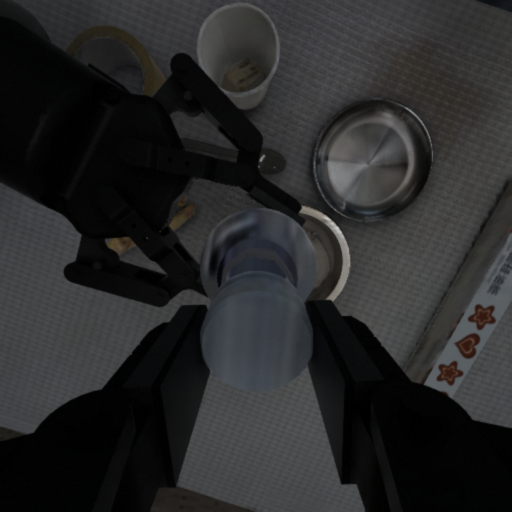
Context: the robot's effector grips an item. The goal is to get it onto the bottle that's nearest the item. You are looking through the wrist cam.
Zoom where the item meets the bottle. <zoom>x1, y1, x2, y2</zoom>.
<zoom>150, 190, 330, 370</zoom>
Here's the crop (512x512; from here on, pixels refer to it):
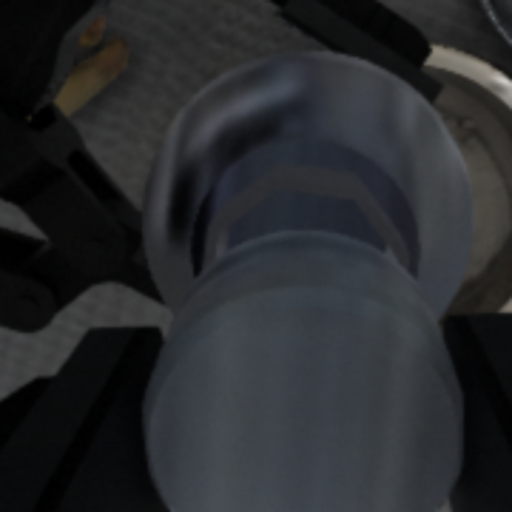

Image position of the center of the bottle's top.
[302, 281]

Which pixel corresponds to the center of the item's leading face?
[304, 358]

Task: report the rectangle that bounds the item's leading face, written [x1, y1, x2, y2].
[168, 231, 441, 474]

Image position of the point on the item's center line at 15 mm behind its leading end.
[303, 437]

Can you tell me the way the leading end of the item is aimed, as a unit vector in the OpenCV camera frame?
[0.01, -0.29, 0.96]

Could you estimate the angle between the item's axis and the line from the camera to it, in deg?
29°

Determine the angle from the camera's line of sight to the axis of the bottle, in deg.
16°

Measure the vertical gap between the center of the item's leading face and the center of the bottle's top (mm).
4.8 mm

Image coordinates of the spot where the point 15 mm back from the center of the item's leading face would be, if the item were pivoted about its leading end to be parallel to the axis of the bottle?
[300, 419]

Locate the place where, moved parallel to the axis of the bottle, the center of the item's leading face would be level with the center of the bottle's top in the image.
[305, 343]

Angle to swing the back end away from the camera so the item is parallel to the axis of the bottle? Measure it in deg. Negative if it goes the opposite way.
-7

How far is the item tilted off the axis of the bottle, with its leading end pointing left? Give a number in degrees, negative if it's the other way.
2

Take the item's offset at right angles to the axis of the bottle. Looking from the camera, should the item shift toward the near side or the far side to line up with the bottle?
Near side

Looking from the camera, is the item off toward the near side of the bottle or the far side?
Far side
